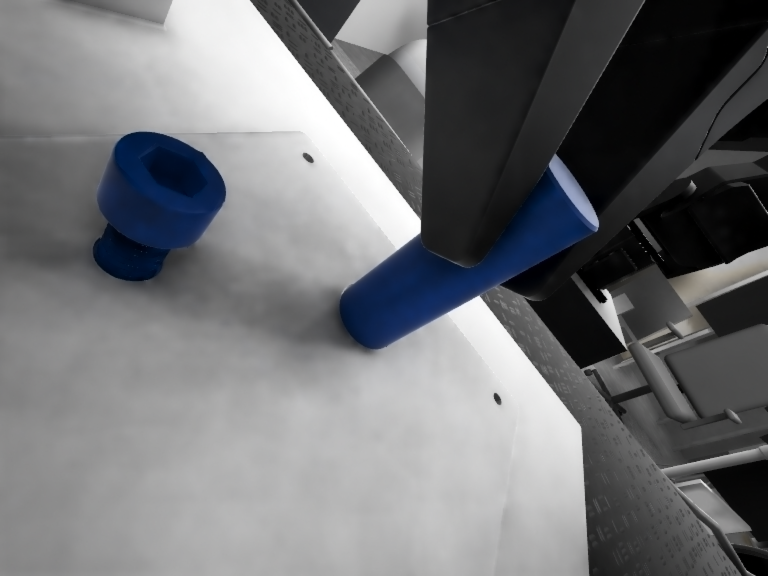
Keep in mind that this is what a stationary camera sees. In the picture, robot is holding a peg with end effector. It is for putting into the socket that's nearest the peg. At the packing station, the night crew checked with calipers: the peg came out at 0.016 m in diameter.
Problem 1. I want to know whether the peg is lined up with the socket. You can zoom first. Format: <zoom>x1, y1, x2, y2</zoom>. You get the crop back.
<zoom>280, 120, 680, 520</zoom>
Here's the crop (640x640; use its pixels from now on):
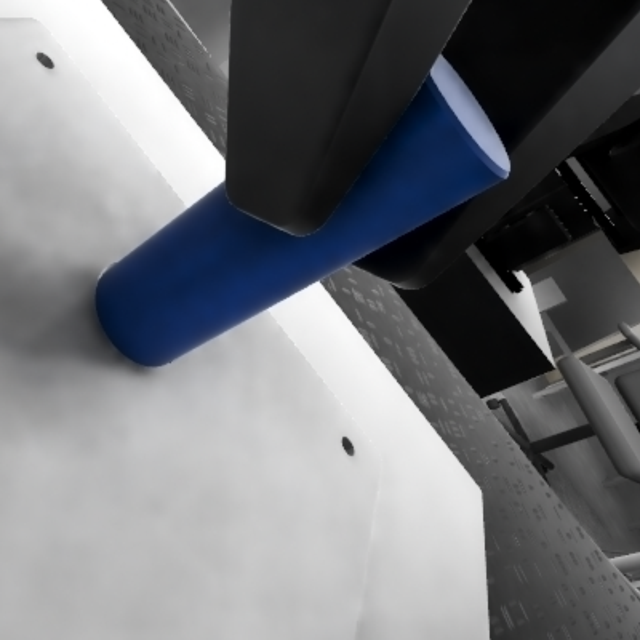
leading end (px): (138, 315)
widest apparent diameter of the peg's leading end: 111 px
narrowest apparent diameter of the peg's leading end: 75 px
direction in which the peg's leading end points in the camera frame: [-0.65, 0.45, 0.61]
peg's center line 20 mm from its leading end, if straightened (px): (241, 243)
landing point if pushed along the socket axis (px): (131, 320)
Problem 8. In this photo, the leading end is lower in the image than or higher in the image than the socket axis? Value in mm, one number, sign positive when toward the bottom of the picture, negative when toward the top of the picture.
0.1
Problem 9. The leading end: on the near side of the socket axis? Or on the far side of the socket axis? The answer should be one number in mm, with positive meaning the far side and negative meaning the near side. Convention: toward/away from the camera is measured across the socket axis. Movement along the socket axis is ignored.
-3.6
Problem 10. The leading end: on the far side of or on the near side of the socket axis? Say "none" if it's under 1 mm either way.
near side
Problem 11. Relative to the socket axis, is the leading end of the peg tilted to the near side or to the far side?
far side
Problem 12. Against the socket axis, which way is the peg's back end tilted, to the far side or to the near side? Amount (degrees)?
near side, 5 degrees
